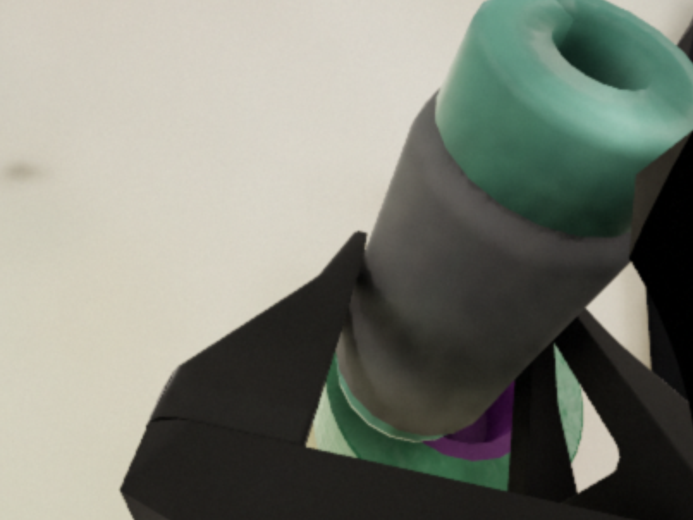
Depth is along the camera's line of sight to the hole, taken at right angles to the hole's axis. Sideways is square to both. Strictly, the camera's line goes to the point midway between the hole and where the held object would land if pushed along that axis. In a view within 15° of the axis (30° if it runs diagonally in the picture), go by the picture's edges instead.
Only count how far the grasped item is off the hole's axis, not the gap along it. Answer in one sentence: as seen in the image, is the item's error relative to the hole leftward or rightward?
Its error is leftward.

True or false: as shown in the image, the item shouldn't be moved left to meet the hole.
True

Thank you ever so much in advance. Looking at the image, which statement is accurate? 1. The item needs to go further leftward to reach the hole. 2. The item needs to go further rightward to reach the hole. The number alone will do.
2

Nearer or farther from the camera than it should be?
nearer

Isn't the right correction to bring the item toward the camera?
No

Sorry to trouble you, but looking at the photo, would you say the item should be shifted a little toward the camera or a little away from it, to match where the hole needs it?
away
